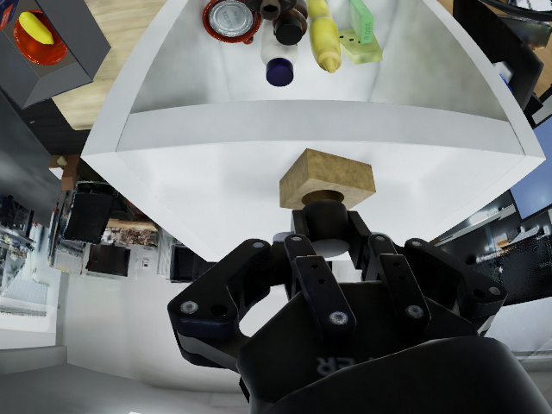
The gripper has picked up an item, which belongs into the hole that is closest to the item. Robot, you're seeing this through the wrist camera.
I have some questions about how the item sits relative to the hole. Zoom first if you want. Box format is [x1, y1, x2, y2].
[240, 140, 370, 270]
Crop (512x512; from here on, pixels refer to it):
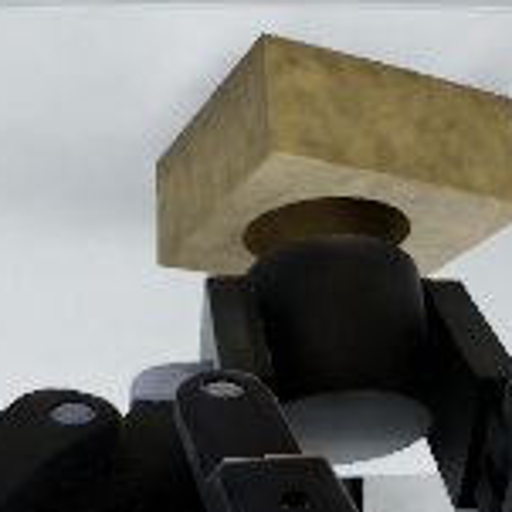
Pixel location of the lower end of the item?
(329, 285)
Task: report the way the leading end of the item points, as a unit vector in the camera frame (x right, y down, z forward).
[0.02, -0.83, 0.56]
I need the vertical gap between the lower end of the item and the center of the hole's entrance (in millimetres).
15 mm
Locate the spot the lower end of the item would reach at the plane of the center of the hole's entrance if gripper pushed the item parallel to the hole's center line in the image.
(323, 201)
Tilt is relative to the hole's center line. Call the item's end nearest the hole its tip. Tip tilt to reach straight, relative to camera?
11° toward the camera.
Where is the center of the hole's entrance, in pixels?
(326, 235)
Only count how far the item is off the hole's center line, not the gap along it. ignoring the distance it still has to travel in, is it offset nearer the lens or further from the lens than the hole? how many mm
nearer the lens, 14 mm
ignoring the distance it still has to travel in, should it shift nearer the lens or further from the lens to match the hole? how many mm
further from the lens, 14 mm
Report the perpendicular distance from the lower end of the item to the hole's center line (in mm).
14 mm
